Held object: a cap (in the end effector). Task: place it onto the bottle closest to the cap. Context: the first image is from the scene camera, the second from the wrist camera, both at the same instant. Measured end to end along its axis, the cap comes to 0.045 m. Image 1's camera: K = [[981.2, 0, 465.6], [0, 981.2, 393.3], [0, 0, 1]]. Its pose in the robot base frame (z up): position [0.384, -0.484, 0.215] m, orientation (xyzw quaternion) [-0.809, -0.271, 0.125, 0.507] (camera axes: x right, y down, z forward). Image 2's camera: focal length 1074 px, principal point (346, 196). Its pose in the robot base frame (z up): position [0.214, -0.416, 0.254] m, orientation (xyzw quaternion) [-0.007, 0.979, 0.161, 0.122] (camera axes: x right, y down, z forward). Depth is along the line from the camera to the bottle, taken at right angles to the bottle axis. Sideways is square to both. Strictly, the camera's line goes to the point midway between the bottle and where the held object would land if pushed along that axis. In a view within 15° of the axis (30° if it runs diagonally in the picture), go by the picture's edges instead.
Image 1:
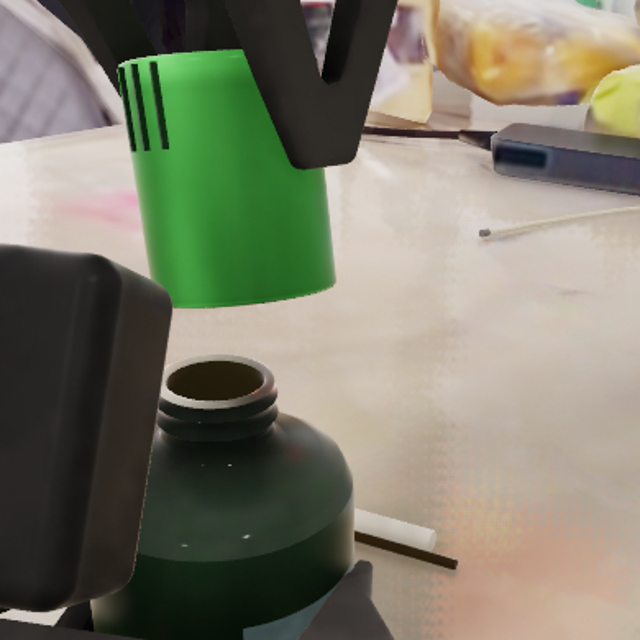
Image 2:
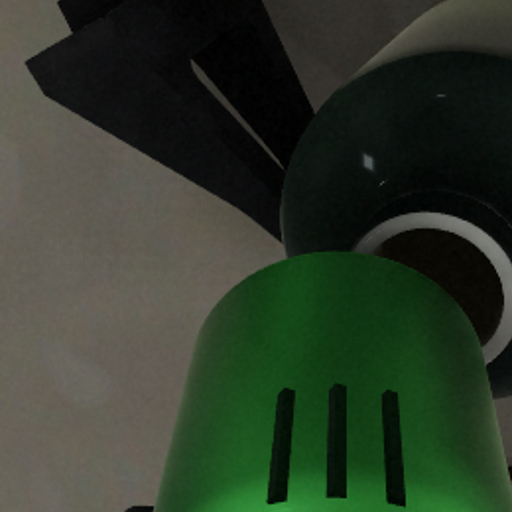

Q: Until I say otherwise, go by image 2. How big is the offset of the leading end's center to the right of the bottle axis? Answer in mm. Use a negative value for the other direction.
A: -6.2

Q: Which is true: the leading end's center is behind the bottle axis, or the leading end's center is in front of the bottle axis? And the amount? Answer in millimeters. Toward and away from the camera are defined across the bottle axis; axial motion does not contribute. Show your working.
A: Image 2: leading end at (337, 381), bottle at (429, 299)
Image 1: leading end at (246, 292), bottle at (215, 377)
Let g be the gap along the axis, d the offset away from image 2's camera, and s the offset to the right in image 2
s ≈ -6.2 mm
In image 2 it looks 13.8 mm out along the axis: 0.44 g + 0.9 d + 0.04 s = 13.8
In image 1 it looks 17.0 mm out along the axis: 0.9 g + 0.14 d + 0.42 s = 17.0
Solving: g = 20.9 mm, d = 5.4 mm
=> 5.4 mm behind

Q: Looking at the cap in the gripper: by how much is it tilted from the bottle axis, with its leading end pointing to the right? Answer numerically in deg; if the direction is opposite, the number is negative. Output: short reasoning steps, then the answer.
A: Leading end at (337, 381)
20 mm back along its center line: (336, 486)
If it were straight, that would be at (291, 469)
The difference has a component of 47.8 px to the right
At about 9.38 px/mm, that's 47.8 / 9.38 = 5.1 mm
Its rear end leans asin(5.1 / 20) = 15° that way, so its leading end points to the left
=> -15
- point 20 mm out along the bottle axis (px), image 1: (211, 290)
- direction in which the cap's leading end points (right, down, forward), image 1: [0.07, 0.96, 0.26]
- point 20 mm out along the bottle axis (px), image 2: (401, 365)
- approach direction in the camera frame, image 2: [0.24, -0.31, 0.92]
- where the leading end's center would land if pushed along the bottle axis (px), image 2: (374, 311)
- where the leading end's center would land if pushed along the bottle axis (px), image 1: (249, 384)
